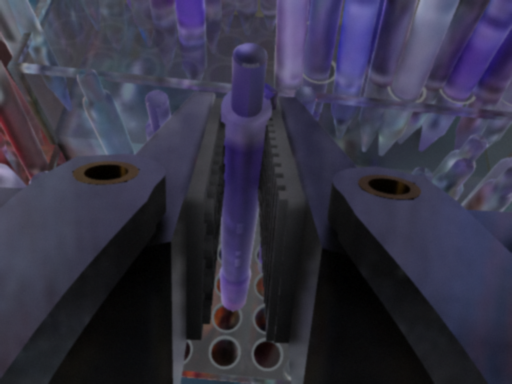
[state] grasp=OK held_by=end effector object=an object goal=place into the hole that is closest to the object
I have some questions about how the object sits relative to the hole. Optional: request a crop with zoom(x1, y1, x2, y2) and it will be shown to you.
zoom(180, 250, 280, 350)
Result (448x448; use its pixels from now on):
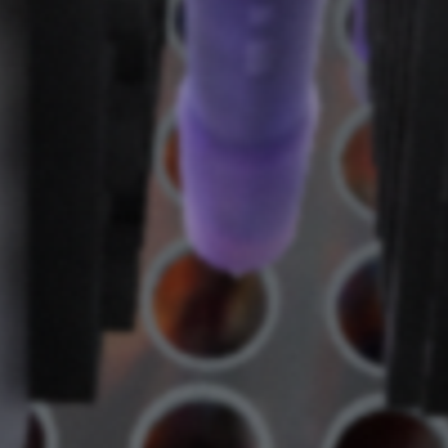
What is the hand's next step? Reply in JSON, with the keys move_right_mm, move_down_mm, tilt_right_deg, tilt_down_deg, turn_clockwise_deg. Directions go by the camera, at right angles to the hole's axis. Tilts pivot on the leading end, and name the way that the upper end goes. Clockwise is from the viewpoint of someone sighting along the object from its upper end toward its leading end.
{"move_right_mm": -2.5, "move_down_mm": 2.3, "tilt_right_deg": 0, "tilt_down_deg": 2, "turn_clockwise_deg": 0}
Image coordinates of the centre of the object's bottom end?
[237, 268]
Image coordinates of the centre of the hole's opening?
[210, 299]
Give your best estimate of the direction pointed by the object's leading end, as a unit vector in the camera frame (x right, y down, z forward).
[-0.06, 0.52, 0.85]
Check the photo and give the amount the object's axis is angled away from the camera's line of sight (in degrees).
17
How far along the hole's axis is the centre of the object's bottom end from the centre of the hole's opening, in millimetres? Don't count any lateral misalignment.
Hard to tell from nearly end-on: roughly 0 to 12 mm. A side view would help.
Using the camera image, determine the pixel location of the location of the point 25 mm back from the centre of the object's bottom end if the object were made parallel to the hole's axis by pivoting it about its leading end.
[241, 194]
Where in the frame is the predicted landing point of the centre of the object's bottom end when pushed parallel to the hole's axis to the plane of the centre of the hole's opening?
[236, 276]
